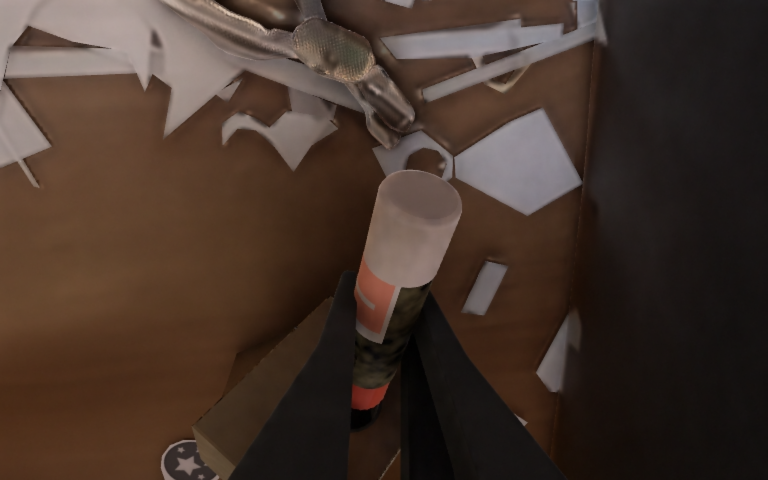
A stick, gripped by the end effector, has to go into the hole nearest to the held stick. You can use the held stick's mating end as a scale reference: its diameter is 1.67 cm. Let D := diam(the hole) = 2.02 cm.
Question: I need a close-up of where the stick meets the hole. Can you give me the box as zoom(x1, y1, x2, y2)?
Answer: zoom(250, 250, 470, 470)
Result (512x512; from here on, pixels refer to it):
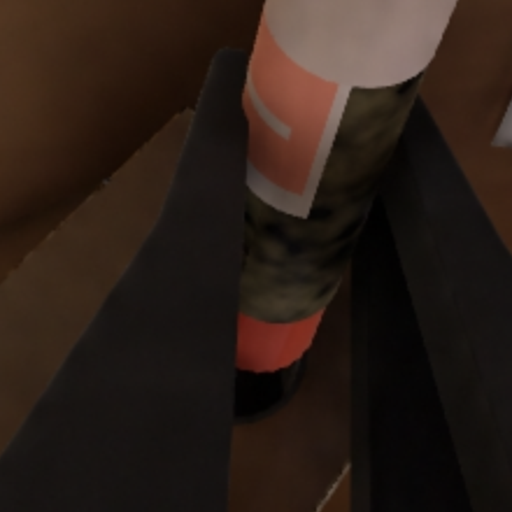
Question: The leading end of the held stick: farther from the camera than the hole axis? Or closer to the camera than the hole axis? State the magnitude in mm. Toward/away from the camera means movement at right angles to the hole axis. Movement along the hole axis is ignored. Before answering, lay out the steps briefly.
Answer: Leading end at [256, 318], hole at [232, 348]
Gap along the axis ≈ 12.4 mm
Pushed straight in, it lands at [243, 354]
Its miss has a component of 1.7 px closer to the camera
Scale that way ≈ 6.48 px/mm
Offset = 1.7 / 6.48 = 0.3 mm
So: 0.3 mm closer
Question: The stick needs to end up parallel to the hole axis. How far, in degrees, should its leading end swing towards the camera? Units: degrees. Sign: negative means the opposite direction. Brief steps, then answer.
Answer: If it were straight, the stick would be seen about 26° from end-on
It's seen about 30° from end-on
Its back end leans 30 - 26 = 4° farther from the camera, so its leading end points closer to the camera
So: -4
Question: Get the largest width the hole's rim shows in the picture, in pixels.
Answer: 137
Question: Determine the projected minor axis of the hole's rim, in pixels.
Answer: 131
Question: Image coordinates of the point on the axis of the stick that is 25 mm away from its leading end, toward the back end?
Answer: [287, 219]
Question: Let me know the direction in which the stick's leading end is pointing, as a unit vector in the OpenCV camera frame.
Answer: [-0.19, 0.70, 0.69]
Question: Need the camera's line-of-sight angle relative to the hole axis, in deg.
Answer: 24
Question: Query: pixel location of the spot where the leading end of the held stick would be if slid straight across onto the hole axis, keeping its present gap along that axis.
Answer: [244, 312]
